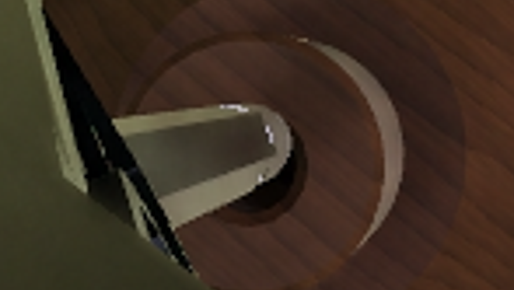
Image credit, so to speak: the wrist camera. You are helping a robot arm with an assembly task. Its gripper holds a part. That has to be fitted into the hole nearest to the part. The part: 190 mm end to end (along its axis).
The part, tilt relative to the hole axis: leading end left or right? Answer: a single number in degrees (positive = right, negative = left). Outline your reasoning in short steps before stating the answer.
Leading end at (257, 141)
50 mm back along its center line: (181, 163)
If it were straight, that would be at (179, 158)
The difference has a component of 2.3 px right
At about 13.61 px/mm, that's 2.3 / 13.61 = 0.2 mm
Its back end leans asin(0.2 / 50) = 0° that way
Answer: 0

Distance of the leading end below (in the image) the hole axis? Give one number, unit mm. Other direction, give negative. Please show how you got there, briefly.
Leading end at (257, 141), hole at (247, 166)
Gap along the axis ≈ 1.0 mm
Pushed straight in, it lands at (258, 141)
Its miss has a component of 24.7 px up in the image
Scale that way ≈ 10.48 px/mm
Offset = 24.7 / 10.48 = 2.4 mm
Answer: -2.4

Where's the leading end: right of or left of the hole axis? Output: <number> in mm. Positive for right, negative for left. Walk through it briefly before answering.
Leading end at (257, 141), hole at (247, 166)
Gap along the axis ≈ 1.0 mm
Pushed straight in, it lands at (258, 141)
Its miss has a component of 10.7 px right
Scale that way ≈ 10.42 px/mm
Offset = 10.7 / 10.42 = 1.0 mm
Answer: 1.0

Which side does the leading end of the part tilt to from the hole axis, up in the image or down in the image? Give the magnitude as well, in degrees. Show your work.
Leading end at (257, 141)
50 mm back along its center line: (181, 163)
If it were straight, that would be at (179, 158)
The difference has a component of 4.8 px down in the image
At about 13.75 px/mm, that's 4.8 / 13.75 = 0.3 mm
Its back end leans asin(0.3 / 50) = 0° that way
Answer: 0°

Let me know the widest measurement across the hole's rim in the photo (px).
108

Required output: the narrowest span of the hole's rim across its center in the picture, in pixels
106

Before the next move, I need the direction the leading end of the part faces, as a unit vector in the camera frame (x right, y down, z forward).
[0.12, -0.01, 0.99]
